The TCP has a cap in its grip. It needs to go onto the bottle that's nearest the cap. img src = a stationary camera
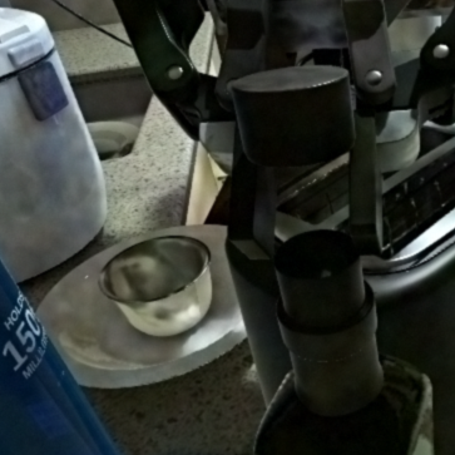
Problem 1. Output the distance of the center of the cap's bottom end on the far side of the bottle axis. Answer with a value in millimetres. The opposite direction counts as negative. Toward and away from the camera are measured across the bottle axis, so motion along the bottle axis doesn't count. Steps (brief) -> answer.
Bottom at (301, 149), bottle at (316, 252)
Gap along the axis ≈ 26.1 mm
Pushed straight on, it lands at (315, 229)
Its miss has a component of 22.8 px farther from the camera
Scale that way ≈ 1.9 px/mm
Offset = 22.8 / 1.9 = 12.0 mm
Final answer: 12.0
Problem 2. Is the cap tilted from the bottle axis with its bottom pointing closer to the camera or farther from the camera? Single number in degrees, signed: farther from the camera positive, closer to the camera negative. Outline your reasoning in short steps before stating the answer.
Bottom at (301, 149)
10 mm back along its center line: (295, 112)
If it were straight, that would be at (294, 114)
The difference has a component of 1.8 px farther from the camera
At about 1.44 px/mm, that's 1.8 / 1.44 = 1.2 mm
Its rear end leans asin(1.2 / 10) = 7° that way, so its bottom points closer to the camera
Final answer: -7
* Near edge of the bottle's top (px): (320, 278)
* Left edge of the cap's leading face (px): (246, 157)
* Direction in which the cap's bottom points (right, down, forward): [0.09, 0.85, 0.51]
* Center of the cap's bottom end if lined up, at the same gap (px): (301, 169)
